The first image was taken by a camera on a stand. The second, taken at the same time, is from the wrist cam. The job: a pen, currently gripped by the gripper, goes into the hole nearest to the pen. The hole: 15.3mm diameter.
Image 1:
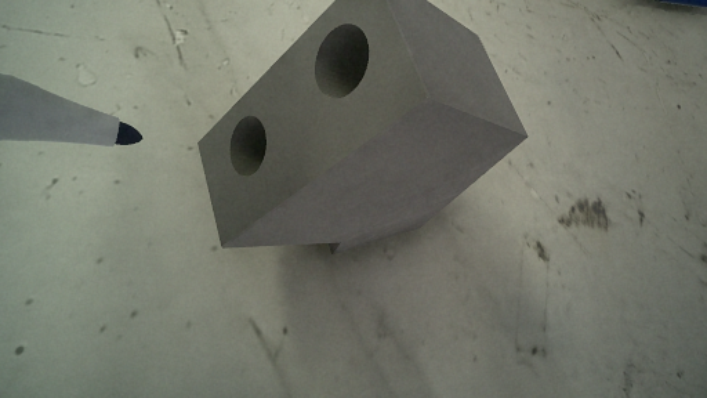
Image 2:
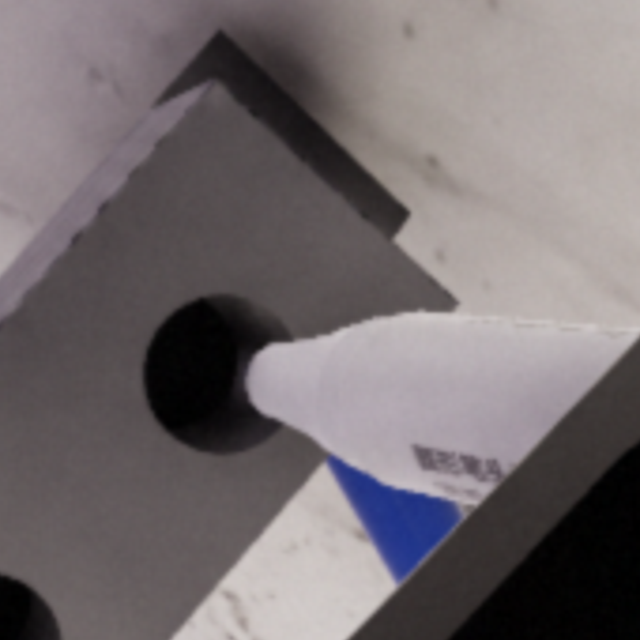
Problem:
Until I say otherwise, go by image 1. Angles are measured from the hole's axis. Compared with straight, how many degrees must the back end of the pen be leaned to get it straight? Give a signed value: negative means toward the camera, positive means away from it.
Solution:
-15°

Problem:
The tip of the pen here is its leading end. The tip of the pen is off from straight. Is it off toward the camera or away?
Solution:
toward

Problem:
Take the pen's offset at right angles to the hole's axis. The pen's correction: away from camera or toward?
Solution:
Away from the camera.

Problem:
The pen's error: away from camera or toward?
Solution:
Toward the camera.

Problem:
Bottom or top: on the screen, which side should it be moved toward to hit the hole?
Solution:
top

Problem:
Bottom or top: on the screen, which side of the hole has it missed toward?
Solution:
bottom

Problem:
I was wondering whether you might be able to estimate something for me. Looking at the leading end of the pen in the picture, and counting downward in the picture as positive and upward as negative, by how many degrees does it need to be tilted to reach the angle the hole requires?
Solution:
-5°

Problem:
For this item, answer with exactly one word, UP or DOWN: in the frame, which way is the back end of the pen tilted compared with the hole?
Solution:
UP
